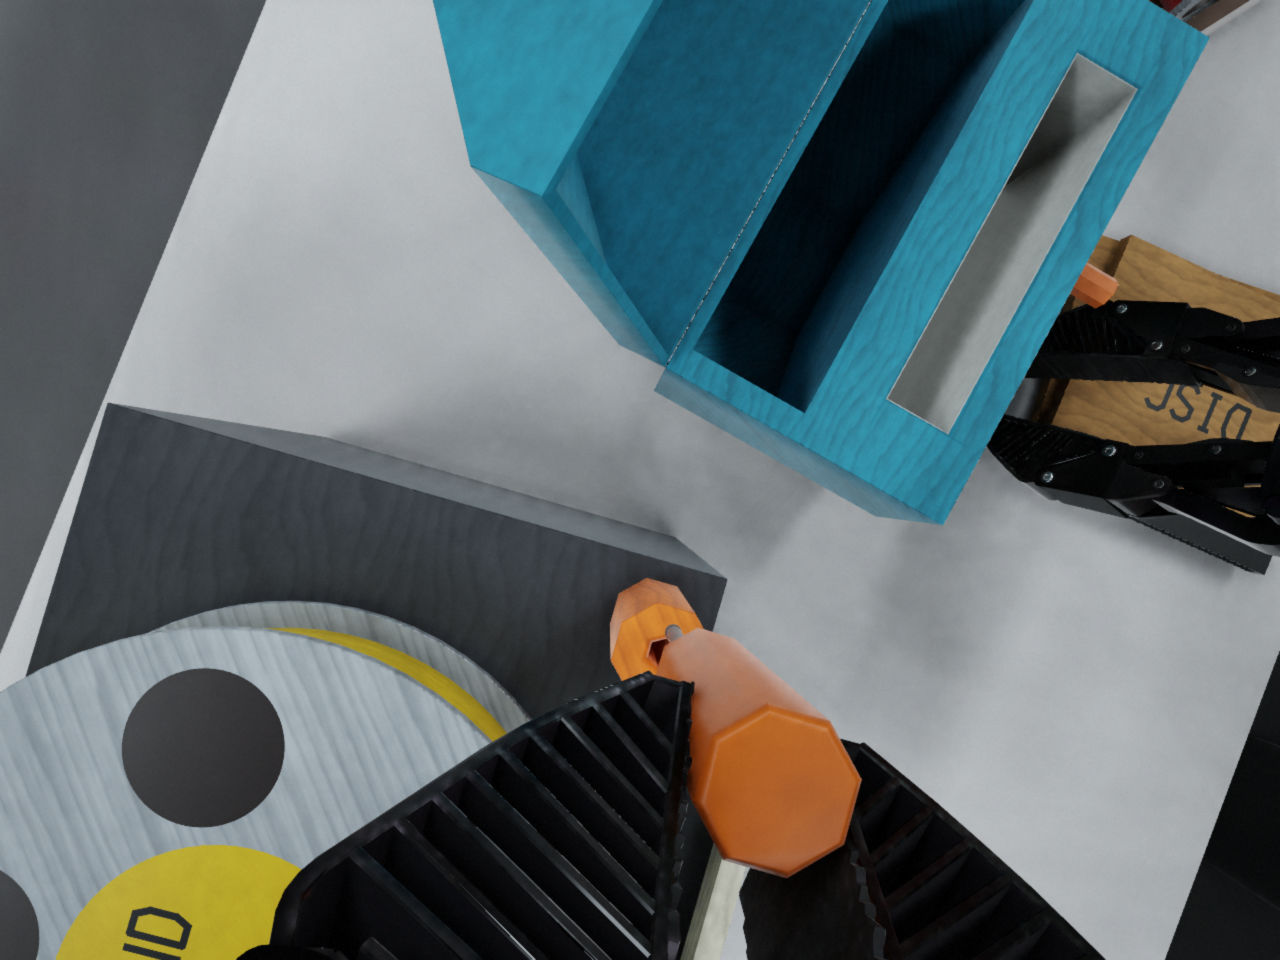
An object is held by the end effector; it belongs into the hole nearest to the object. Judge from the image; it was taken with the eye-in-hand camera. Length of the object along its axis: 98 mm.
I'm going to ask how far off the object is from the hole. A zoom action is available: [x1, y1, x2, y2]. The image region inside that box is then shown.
[590, 590, 770, 770]
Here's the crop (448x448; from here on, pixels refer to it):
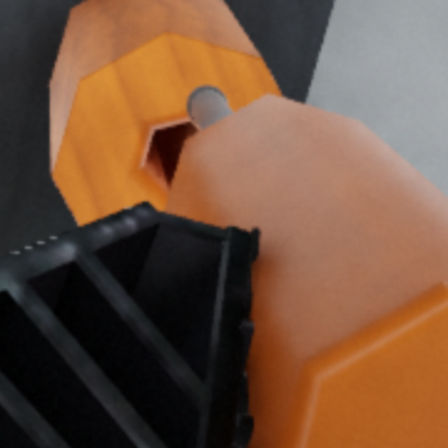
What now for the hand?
Tilt the object's rear end 3 degrees down in the image, pivoting on its leading end. Move the object 1.4 mm left and 6.9 mm down in the image. Then guide it straight in.
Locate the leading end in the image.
(205, 103)
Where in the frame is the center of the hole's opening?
(181, 160)
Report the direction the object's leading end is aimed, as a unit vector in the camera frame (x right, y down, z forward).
[-0.05, 0.06, 1.00]
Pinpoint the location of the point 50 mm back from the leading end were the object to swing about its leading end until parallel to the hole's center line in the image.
(277, 268)
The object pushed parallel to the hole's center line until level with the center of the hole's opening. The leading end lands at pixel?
(197, 84)
